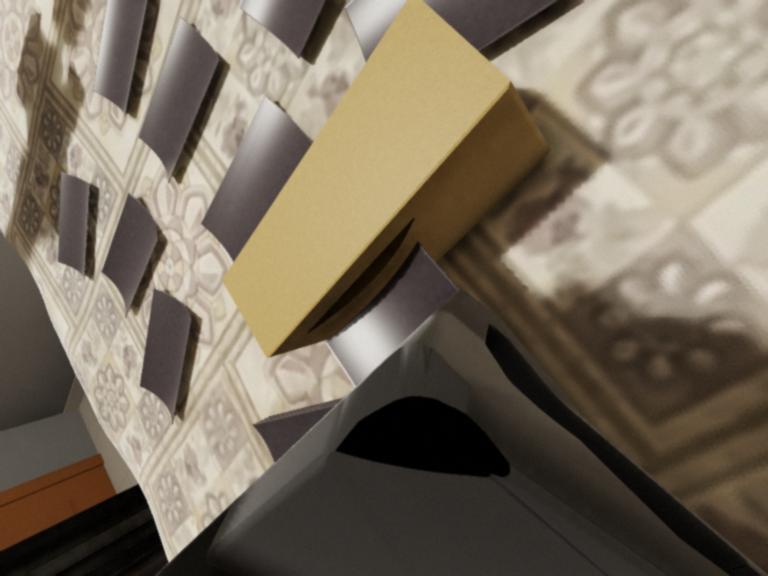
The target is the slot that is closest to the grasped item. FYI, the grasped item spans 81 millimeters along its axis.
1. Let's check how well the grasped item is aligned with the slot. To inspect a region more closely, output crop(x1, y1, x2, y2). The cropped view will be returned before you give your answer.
crop(250, 180, 480, 410)
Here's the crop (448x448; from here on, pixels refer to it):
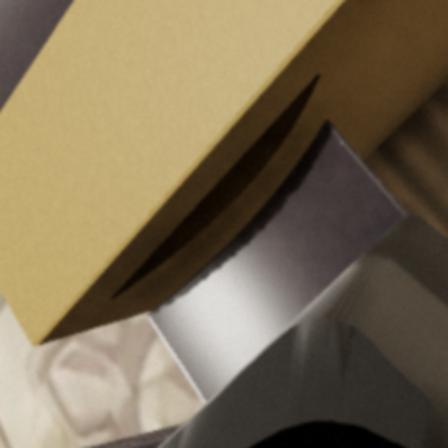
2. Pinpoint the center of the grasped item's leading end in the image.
(238, 225)
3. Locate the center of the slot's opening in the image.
(221, 197)
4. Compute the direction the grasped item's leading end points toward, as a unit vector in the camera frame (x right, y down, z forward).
[-0.58, -0.75, 0.32]
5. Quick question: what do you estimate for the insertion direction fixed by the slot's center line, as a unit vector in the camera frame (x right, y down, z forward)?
[-0.57, -0.77, 0.28]
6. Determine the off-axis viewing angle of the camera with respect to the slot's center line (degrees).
71°
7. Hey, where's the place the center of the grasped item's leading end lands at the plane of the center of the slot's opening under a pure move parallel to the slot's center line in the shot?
(226, 209)
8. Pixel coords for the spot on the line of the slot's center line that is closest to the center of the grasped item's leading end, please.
(233, 214)
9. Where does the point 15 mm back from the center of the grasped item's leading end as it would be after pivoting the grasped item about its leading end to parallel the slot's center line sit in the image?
(291, 299)
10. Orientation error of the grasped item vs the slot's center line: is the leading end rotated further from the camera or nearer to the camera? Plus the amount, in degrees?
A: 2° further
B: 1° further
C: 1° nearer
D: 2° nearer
A
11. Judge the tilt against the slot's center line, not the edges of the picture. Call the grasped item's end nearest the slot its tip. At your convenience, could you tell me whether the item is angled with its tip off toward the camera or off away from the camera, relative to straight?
Away
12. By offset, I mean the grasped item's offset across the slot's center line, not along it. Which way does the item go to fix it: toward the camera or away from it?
Toward the camera, 6.4 mm.
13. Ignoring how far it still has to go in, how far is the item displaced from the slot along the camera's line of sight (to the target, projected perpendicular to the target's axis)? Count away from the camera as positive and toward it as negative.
+6.4 mm
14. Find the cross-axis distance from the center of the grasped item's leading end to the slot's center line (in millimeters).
6.4 mm
